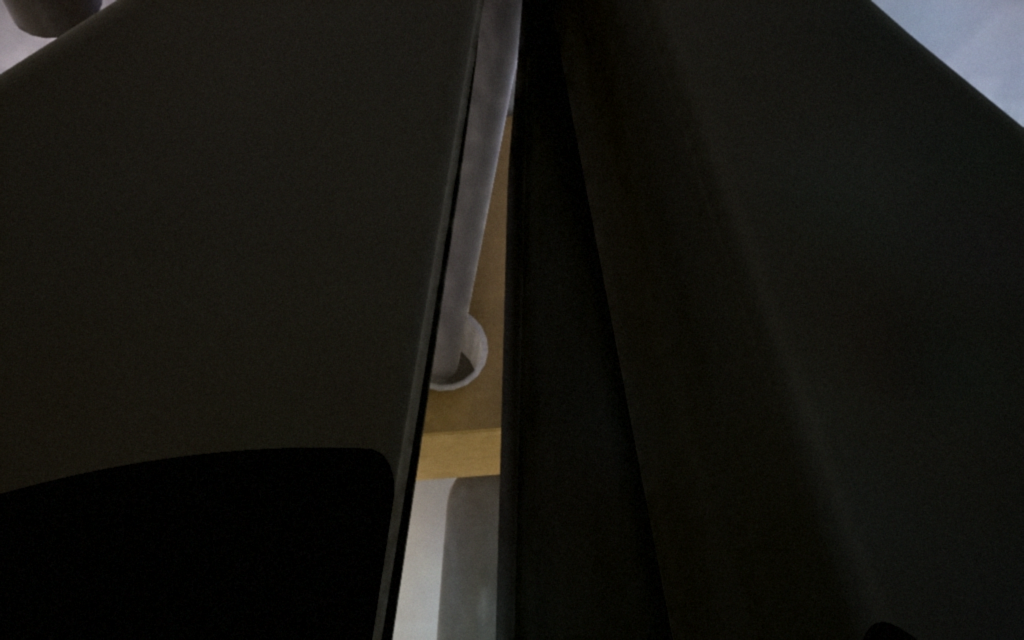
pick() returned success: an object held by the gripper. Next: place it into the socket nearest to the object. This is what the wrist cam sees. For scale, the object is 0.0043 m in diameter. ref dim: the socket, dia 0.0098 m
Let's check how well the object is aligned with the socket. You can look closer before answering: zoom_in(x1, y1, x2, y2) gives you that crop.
zoom_in(320, 230, 560, 470)
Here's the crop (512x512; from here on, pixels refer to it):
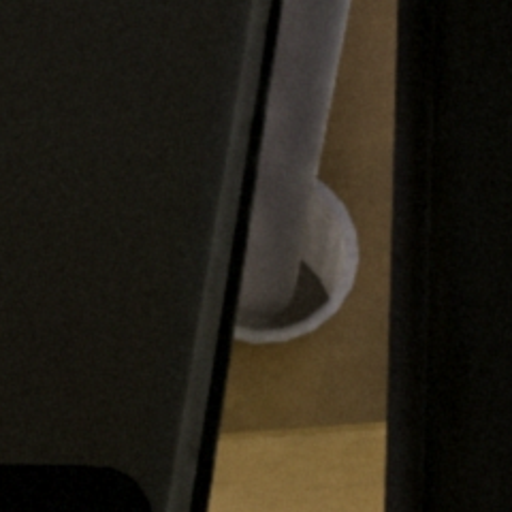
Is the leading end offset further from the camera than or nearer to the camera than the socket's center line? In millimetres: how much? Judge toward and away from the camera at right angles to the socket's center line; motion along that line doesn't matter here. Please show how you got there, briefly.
Leading end at (257,282), socket at (261,250)
Gap along the axis ≈ 0.9 mm
Pushed straight in, it lands at (256,288)
Its miss has a component of 37.6 px nearer to the camera
Scale that way ≈ 16.09 px/mm
Offset = 37.6 / 16.09 = 2.3 mm
=> 2.3 mm nearer
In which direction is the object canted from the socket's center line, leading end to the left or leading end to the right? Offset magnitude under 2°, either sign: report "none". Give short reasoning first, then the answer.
Leading end at (257,282)
30 mm back along its center line: (293,45)
If it were straight, that would be at (281,57)
The difference has a component of 11.0 px to the right
At about 21.72 px/mm, that's 11.0 / 21.72 = 0.5 mm
Its back end leans asin(0.5 / 30) = 1° that way, so its leading end points to the left
=> none
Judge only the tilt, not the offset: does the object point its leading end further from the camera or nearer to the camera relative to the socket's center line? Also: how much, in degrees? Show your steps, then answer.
Leading end at (257,282)
30 mm back along its center line: (293,45)
If it were straight, that would be at (281,57)
The difference has a component of 13.7 px further from the camera
At about 19.53 px/mm, that's 13.7 / 19.53 = 0.7 mm
Its back end leans asin(0.7 / 30) = 1° that way, so its leading end points nearer to the camera
=> 1° nearer
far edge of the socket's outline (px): (269,173)
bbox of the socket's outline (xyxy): [176, 173, 345, 330]
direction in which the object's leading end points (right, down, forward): [-0.11, 0.40, 0.91]
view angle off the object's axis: 22°
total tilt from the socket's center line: 2°
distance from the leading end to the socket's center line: 2.3 mm
